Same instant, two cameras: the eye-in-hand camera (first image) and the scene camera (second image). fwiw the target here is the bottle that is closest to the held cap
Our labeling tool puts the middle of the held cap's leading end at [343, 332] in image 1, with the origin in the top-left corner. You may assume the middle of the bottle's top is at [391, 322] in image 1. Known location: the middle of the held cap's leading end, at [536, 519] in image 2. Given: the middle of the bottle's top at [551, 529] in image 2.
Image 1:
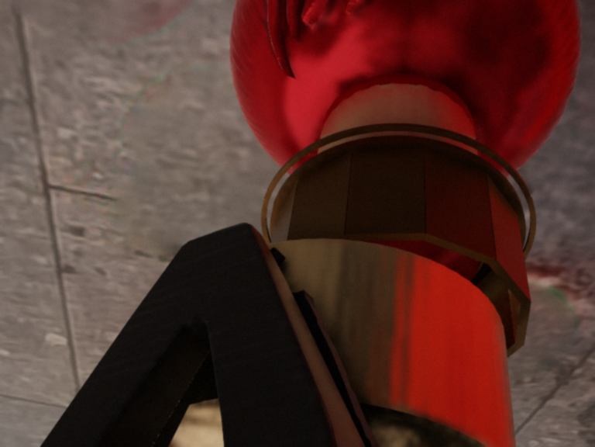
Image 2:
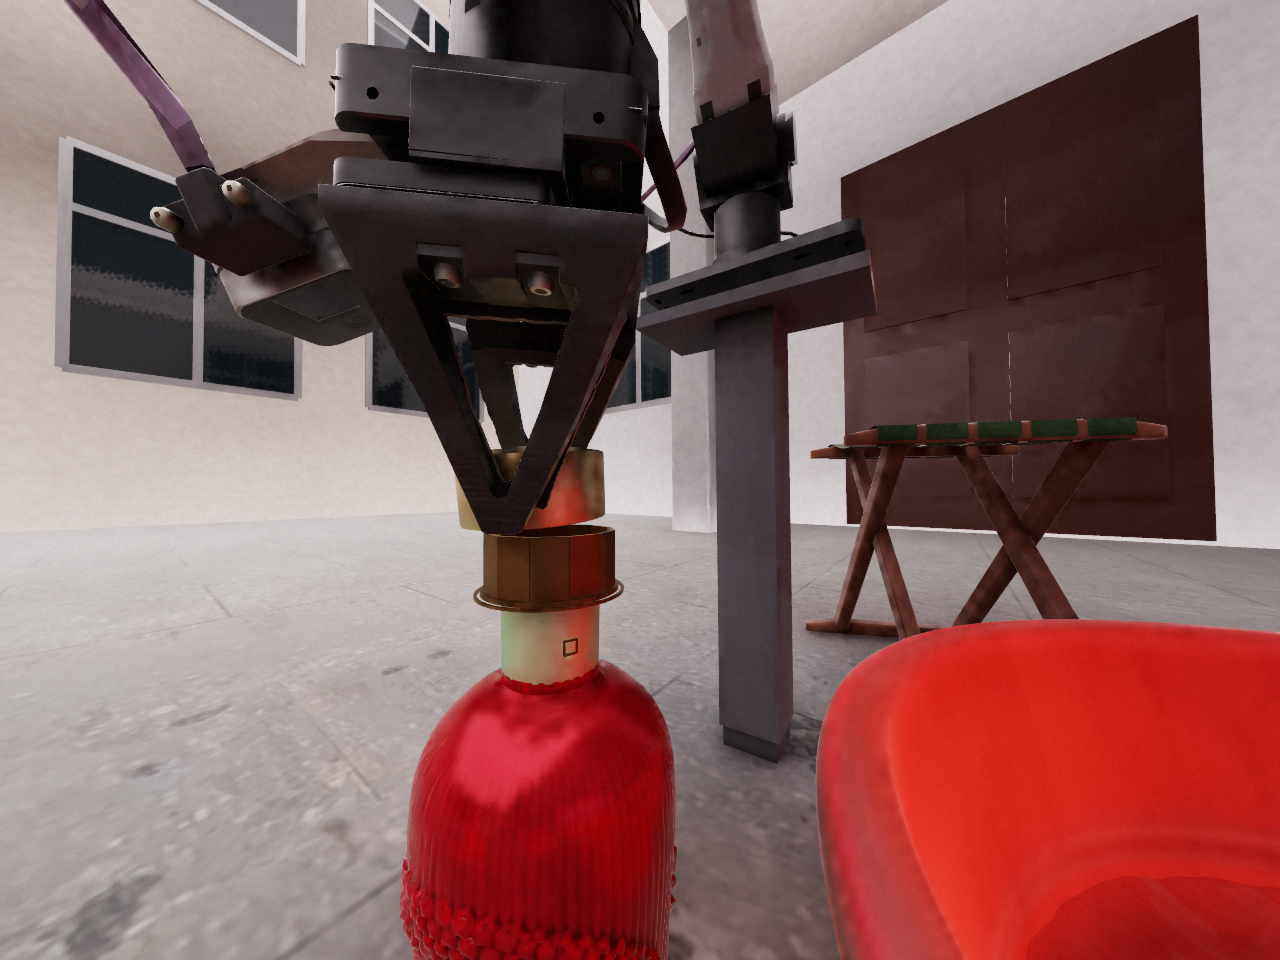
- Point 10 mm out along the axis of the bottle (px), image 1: [389, 378]
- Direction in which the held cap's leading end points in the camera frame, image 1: [0.14, -0.77, 0.62]
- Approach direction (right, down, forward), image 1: [0.12, -0.72, 0.68]
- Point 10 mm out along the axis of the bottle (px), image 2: [551, 499]
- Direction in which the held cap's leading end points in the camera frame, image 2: [0.06, 1.00, 0.04]
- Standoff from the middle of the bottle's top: 3.2 mm
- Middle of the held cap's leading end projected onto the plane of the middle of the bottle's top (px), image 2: [536, 528]
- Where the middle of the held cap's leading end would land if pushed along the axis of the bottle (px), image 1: [345, 315]
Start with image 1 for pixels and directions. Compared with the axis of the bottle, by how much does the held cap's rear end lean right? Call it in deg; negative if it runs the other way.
-1
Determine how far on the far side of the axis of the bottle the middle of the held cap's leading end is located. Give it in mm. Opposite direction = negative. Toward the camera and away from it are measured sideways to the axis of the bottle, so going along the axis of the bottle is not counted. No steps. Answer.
-0.9
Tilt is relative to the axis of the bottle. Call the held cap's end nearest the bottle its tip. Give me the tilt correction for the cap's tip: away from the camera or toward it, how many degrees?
Away from the camera, 4°
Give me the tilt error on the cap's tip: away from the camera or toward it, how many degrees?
Toward the camera, 4°
